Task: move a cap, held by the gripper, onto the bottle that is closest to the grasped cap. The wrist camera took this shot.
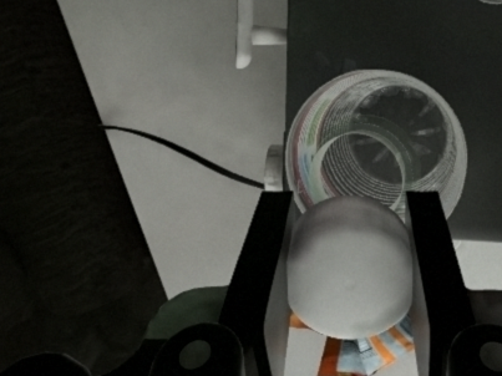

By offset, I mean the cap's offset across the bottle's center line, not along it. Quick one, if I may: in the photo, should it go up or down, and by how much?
Up, 12.6 mm
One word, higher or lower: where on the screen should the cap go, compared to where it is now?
higher
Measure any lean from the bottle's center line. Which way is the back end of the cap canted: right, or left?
It's canted right.
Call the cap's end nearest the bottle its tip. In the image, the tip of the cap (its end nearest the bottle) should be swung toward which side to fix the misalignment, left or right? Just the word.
right
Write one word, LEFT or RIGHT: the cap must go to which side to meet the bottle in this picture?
LEFT
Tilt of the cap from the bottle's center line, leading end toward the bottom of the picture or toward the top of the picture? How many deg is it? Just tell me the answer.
17 degrees up
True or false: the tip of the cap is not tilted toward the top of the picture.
False
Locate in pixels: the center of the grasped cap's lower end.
(349, 251)
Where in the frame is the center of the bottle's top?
(360, 174)
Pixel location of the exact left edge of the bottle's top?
(310, 173)
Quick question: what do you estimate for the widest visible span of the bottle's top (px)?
105
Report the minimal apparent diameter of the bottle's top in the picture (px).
99
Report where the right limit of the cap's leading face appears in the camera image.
(412, 249)
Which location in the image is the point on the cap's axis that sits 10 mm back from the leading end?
(349, 282)
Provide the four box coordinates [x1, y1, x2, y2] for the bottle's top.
[310, 123, 412, 227]
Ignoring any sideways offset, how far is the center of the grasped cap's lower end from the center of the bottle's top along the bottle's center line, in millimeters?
Unclear from nearly end-on: about 13 to 28 mm. A side view would settle it.
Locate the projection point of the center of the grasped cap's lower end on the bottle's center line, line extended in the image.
(344, 193)
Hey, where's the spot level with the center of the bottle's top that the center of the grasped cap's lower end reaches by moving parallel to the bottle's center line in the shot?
(365, 221)
